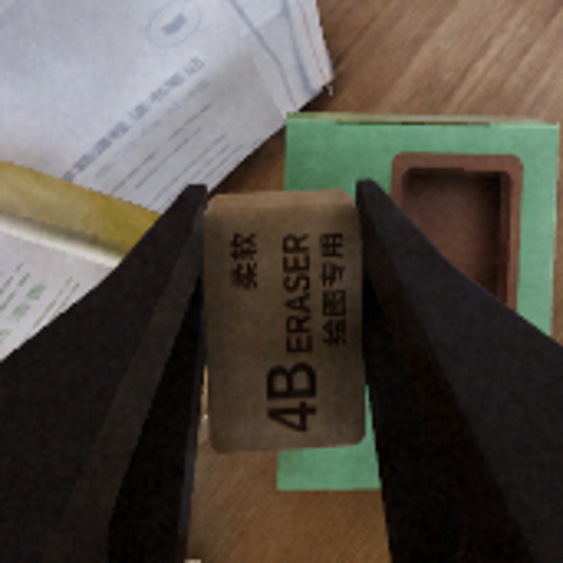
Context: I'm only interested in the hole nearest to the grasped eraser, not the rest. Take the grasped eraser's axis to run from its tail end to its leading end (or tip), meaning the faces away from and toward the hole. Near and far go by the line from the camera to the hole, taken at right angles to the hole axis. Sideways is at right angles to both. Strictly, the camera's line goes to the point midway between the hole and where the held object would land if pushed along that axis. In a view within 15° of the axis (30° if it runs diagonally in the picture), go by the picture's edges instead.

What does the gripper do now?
Twist the grasped eraser 3° clockwise, as seen from its tail end. Shift the grasped eraser 34.6 mm to the right and 18.0 mm further from the camera. Then guide it straight in.
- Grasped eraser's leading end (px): (284, 300)
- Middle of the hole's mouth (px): (454, 255)
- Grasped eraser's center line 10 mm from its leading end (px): (284, 323)
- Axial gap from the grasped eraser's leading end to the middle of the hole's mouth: 37.9 mm
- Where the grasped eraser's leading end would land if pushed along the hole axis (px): (285, 238)
